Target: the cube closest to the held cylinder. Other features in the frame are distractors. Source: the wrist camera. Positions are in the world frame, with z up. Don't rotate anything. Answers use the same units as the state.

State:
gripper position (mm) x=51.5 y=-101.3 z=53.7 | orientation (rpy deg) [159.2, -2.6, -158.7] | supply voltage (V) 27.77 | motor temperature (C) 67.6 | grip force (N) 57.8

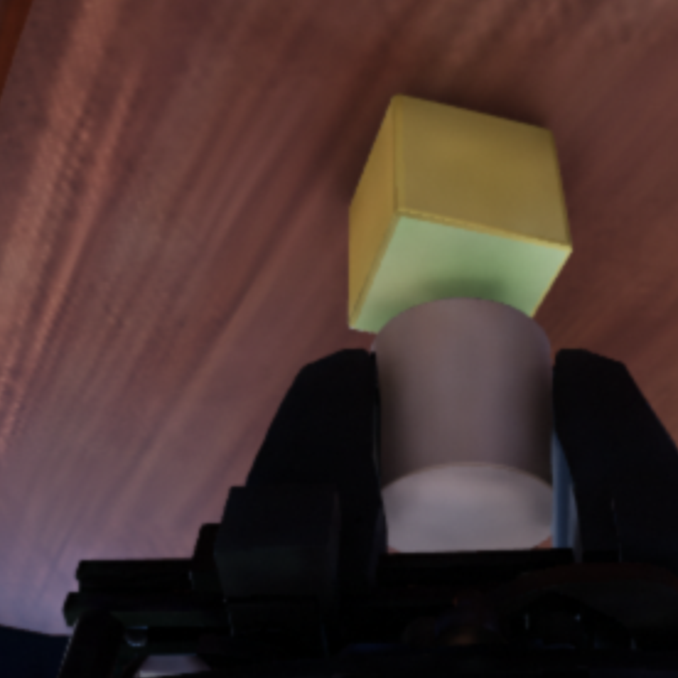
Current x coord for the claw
51.5
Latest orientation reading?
[159.2, -2.6, -158.7]
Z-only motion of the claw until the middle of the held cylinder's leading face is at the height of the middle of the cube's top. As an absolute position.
x=51.5 y=-101.3 z=43.0
